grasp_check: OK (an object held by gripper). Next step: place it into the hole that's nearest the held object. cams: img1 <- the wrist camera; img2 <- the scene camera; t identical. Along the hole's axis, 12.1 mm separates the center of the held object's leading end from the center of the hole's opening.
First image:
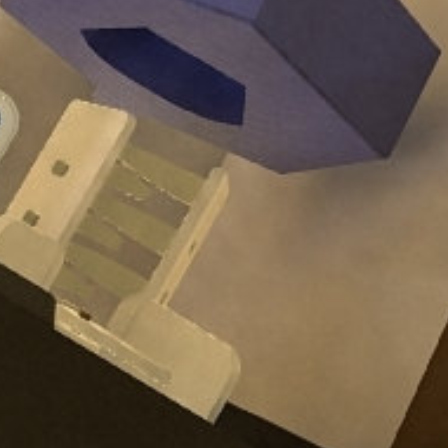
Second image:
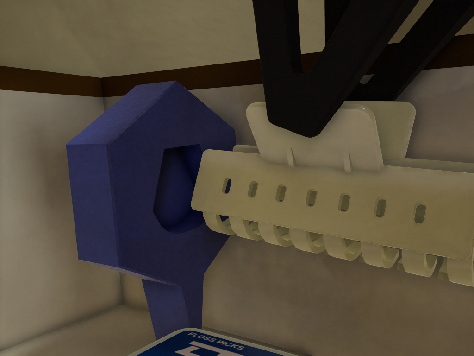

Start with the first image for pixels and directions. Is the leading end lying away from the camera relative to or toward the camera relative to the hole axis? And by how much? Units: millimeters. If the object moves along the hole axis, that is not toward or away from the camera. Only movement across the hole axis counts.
away, 0.4 mm
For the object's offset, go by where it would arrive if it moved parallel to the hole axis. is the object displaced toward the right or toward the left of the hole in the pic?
toward the right
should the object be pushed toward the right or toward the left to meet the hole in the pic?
toward the left
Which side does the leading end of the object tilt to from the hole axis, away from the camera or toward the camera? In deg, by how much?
toward, 4 degrees
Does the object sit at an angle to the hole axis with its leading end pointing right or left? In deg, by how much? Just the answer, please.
right, 1 degree
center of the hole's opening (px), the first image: [167, 73]
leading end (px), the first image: [157, 142]
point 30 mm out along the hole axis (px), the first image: [87, 217]
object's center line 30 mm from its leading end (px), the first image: [73, 289]
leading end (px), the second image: [219, 187]
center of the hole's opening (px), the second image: [185, 188]
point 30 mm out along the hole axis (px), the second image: [254, 192]
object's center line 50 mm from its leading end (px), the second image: [350, 206]
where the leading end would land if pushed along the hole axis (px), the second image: [193, 186]
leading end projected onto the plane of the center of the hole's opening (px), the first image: [189, 85]
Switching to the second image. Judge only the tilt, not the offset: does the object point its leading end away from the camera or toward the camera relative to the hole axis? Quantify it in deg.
toward, 1 degree
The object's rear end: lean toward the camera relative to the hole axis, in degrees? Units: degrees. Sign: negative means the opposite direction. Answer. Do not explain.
-1
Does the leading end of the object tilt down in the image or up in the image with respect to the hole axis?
up
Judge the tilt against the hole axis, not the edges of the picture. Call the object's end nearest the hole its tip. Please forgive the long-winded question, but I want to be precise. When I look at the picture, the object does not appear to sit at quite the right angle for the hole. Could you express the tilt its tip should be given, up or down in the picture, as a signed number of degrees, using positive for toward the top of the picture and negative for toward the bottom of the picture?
-4°
